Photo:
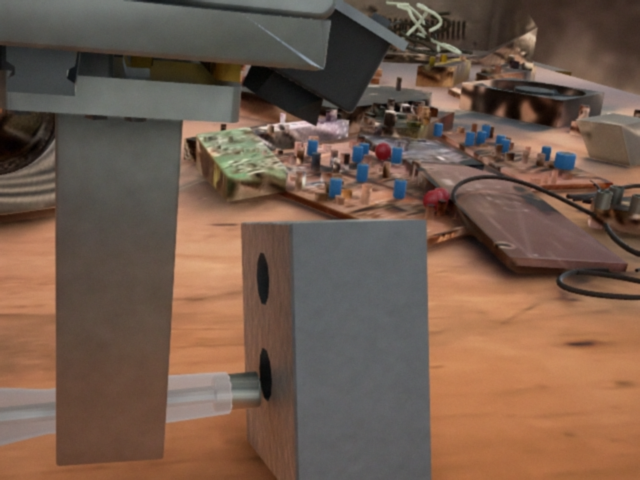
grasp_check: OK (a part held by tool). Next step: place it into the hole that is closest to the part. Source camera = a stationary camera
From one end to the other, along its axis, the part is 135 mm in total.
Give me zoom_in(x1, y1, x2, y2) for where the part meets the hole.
zoom_in(140, 310, 290, 460)
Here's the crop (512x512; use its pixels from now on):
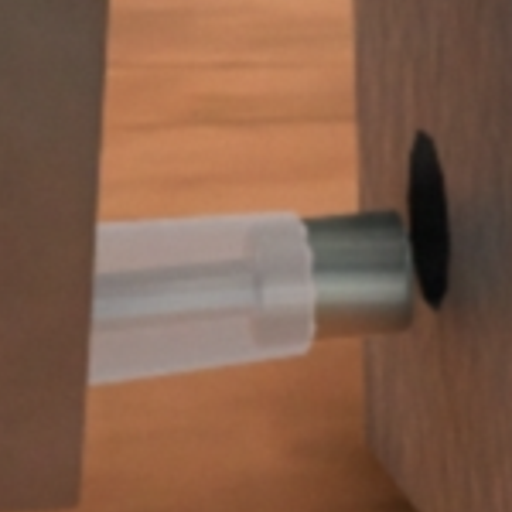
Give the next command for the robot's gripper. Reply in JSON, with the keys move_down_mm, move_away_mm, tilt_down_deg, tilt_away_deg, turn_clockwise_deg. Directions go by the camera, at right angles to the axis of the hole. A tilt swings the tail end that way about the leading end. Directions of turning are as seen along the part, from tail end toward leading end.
{"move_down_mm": -3.5, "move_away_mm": 2.9, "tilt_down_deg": -1, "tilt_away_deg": -2, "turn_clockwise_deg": 0}
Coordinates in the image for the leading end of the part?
[403, 270]
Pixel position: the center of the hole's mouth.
[427, 220]
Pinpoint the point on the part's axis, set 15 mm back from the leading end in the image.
[193, 293]
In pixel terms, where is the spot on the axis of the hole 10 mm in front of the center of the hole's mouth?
[292, 232]
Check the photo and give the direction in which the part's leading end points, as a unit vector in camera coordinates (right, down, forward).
[0.96, -0.05, 0.27]
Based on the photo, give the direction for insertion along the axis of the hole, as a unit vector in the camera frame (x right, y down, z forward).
[0.95, -0.03, 0.30]
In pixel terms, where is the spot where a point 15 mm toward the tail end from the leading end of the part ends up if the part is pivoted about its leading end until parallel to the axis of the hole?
[194, 290]
